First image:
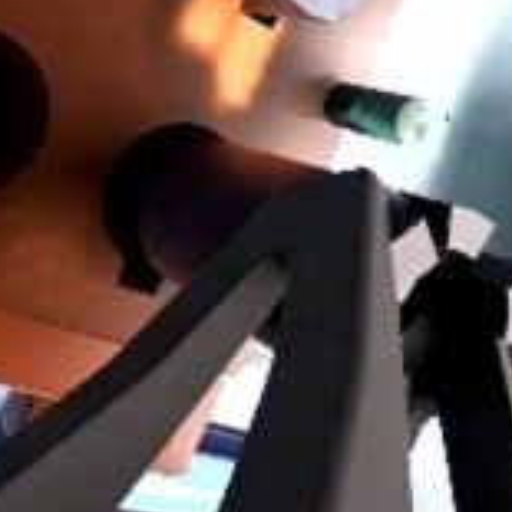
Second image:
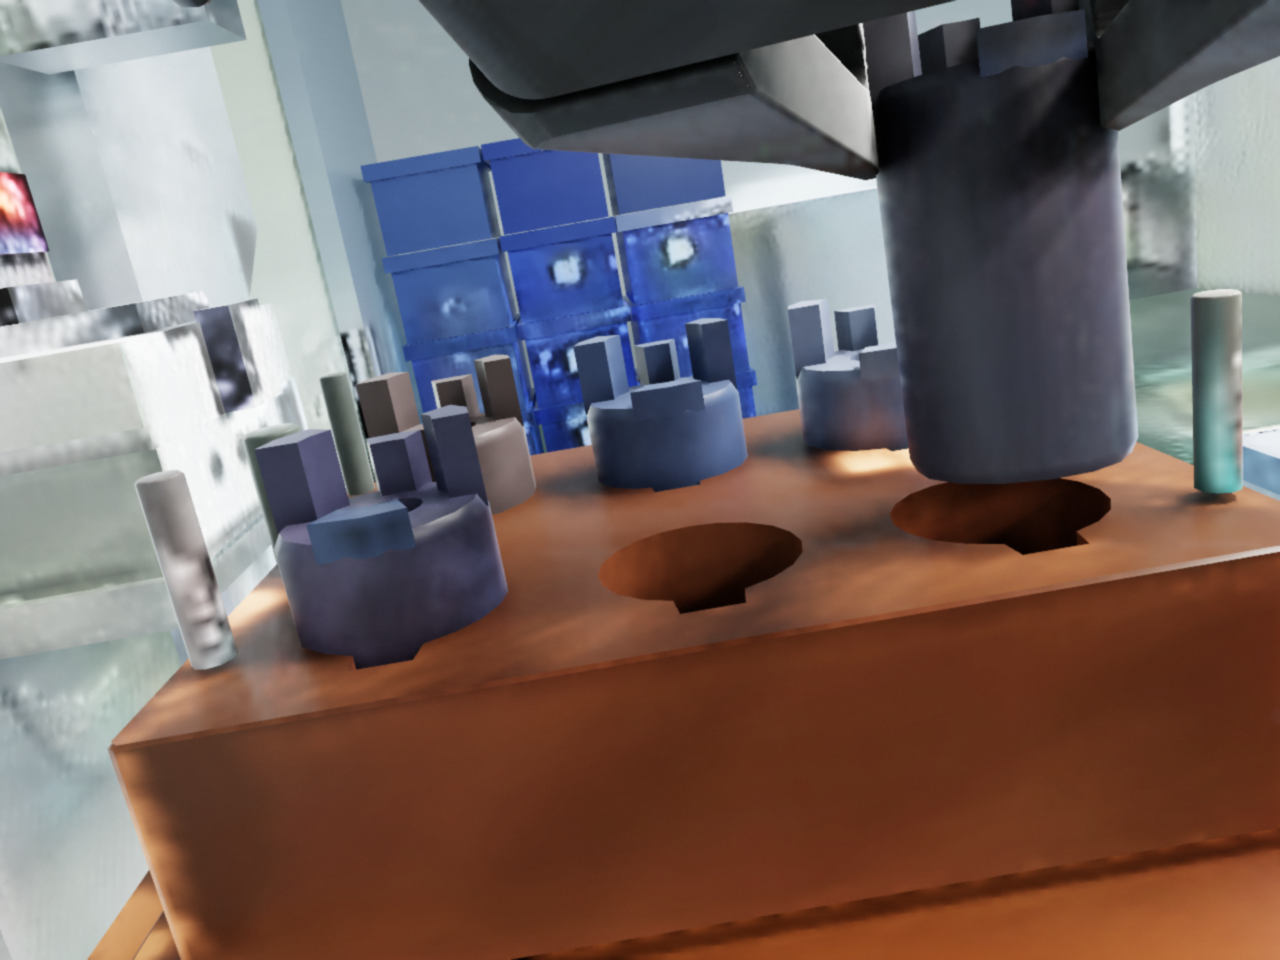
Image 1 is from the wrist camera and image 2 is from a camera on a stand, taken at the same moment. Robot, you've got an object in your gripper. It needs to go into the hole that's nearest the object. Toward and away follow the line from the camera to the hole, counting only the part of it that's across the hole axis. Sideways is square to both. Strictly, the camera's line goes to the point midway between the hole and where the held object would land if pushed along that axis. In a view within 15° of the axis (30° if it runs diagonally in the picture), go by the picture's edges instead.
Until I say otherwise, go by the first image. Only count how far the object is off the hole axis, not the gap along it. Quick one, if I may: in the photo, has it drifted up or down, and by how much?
Up, 2.6 mm
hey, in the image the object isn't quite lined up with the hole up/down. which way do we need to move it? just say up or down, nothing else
down
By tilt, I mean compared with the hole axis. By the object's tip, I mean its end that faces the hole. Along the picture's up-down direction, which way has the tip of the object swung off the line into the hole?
Downward
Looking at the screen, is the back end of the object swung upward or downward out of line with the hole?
upward
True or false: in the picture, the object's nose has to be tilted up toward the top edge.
True
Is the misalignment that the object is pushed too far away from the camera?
Yes
